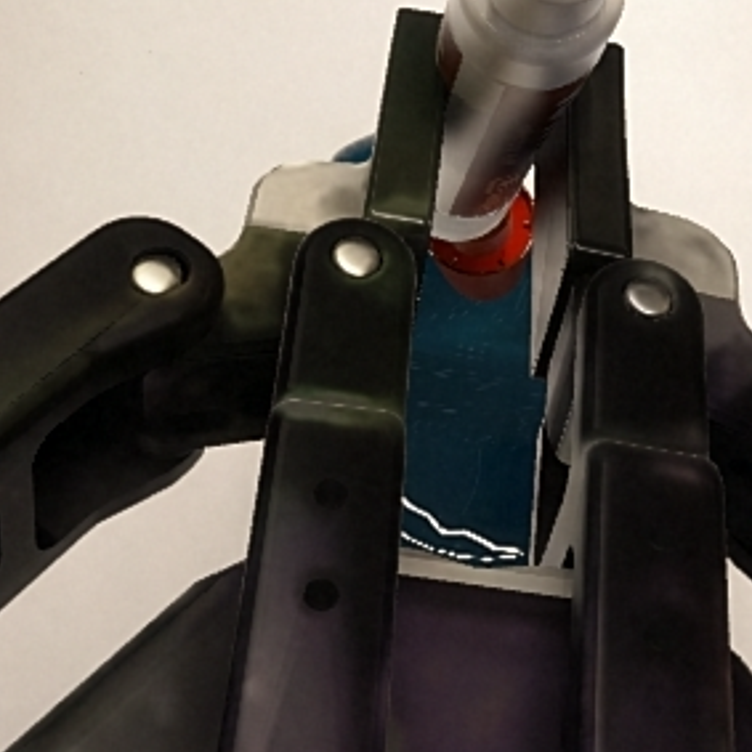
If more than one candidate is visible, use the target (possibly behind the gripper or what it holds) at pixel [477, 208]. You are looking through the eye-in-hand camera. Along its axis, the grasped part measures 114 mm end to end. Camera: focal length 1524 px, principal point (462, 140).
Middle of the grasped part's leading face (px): (455, 185)
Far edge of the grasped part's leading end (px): (448, 129)
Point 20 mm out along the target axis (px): (471, 161)
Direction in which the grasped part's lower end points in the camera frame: [-0.10, 0.25, 0.96]
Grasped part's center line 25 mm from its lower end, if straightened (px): (445, 123)
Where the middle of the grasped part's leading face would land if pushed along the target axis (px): (456, 189)
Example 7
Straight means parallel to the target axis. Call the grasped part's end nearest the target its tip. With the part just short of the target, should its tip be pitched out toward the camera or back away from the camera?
Out toward the camera
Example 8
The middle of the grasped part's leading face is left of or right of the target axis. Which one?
Left
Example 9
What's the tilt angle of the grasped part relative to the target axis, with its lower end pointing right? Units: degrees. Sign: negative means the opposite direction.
-8
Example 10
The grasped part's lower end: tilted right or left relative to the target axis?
Left
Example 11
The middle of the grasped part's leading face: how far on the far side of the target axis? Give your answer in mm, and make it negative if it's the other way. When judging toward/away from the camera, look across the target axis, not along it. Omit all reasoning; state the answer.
3.6
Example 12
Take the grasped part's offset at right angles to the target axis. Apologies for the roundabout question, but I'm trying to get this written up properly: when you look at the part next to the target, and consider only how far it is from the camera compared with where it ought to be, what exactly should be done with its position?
Move it closer to the camera
